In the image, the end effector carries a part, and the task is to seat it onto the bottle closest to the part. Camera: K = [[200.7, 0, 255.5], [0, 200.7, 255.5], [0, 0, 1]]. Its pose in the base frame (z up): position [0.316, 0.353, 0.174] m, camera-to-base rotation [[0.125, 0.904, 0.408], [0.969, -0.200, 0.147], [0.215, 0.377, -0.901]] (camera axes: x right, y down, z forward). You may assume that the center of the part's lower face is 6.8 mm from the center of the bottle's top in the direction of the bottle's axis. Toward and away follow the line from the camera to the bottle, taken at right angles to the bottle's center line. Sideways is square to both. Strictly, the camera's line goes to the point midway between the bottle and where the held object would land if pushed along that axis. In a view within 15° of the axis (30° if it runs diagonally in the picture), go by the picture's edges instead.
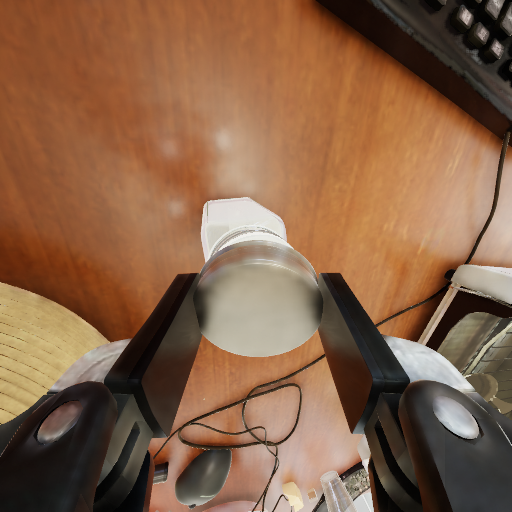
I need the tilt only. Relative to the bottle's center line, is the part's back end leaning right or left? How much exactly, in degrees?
15 deg left
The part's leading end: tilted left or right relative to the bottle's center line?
Right
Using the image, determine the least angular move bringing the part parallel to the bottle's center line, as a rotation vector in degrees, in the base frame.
[-14, -5, 0]
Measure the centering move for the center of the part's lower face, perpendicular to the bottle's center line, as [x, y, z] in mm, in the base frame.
[-0.3, 1.7, 0.0]
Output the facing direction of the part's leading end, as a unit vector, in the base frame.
[-0.09, 0.24, -0.97]
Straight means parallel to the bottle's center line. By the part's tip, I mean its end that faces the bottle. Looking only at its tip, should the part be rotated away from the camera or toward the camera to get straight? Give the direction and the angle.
Away from the camera, 2°
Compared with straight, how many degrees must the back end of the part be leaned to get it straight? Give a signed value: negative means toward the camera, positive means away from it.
-2°
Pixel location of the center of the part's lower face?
(257, 293)
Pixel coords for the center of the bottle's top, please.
(257, 282)
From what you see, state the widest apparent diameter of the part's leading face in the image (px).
121
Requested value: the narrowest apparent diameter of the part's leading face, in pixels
94
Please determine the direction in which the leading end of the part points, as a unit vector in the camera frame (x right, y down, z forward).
[0.01, -0.49, 0.87]
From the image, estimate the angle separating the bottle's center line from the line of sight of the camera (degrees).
33
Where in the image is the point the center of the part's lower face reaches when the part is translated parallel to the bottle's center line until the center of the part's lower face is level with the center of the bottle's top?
(253, 284)
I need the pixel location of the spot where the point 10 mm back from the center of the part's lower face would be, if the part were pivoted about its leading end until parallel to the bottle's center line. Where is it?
(264, 309)
